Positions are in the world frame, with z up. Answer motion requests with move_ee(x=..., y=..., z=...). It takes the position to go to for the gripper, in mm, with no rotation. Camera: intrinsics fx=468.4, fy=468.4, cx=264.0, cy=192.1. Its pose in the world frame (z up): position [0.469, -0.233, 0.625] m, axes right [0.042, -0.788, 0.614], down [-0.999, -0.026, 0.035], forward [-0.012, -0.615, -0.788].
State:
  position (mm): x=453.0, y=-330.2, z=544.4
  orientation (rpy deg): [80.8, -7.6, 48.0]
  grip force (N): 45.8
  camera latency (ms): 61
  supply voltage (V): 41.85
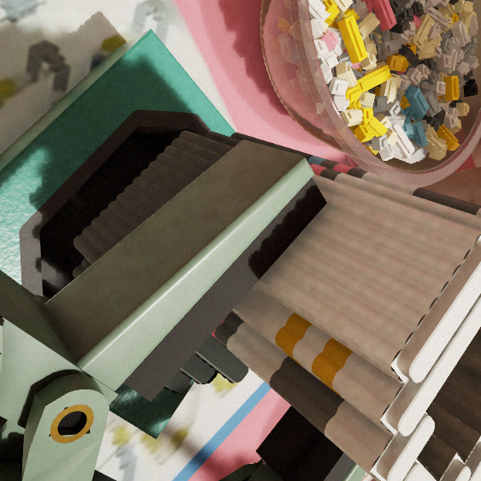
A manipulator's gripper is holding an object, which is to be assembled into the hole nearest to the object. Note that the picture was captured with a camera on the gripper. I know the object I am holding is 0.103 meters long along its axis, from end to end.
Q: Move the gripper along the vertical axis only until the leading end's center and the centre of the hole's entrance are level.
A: move_ee(x=453.0, y=-330.2, z=525.5)
